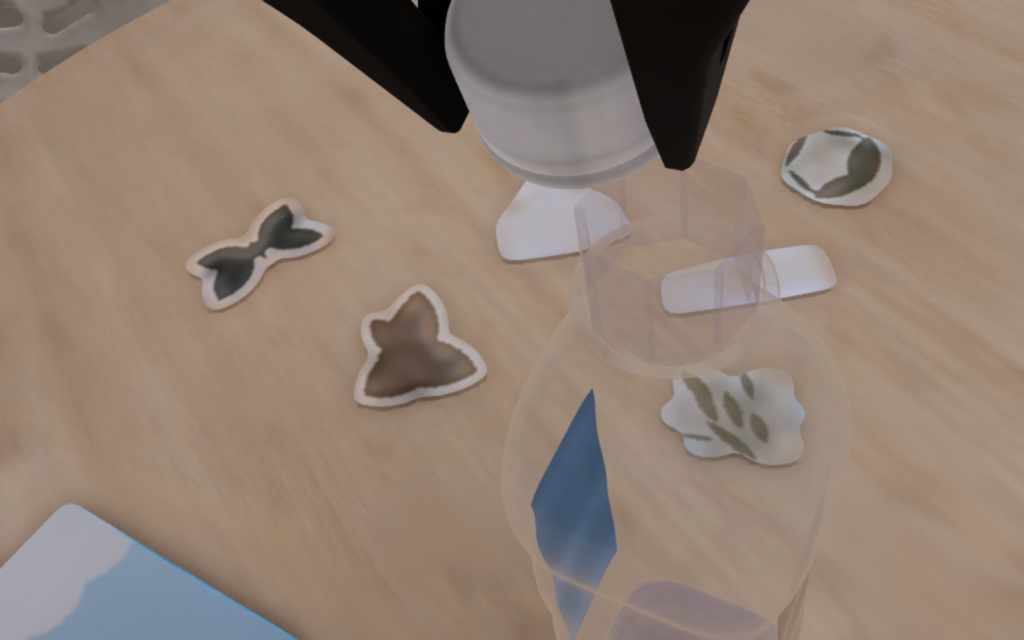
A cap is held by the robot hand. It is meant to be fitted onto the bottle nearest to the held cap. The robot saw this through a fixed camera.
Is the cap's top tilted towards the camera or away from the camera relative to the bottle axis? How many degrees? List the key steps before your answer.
If it were straight, the cap would be seen about 53° from end-on
It's seen about 40° from end-on
Its top leans 53 - 40 = 13° towards the camera, so its leading end points away from the camera
So: 13 deg towards

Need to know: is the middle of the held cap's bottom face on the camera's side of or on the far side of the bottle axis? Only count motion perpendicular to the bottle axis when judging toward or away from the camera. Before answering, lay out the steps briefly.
Leading end at (584, 107), bottle at (666, 216)
Gap along the axis ≈ 6.4 mm
Pushed straight on, it lands at (588, 141)
Its miss has a component of 82.3 px away from the camera
Scale that way ≈ 4.5 px/mm
Offset = 82.3 / 4.5 = 18.3 mm
So: Far side

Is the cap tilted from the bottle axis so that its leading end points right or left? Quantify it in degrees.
4 deg right
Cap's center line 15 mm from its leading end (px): (567, 37)
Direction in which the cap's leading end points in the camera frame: [0.23, 0.43, 0.87]
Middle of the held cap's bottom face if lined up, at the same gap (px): (665, 182)
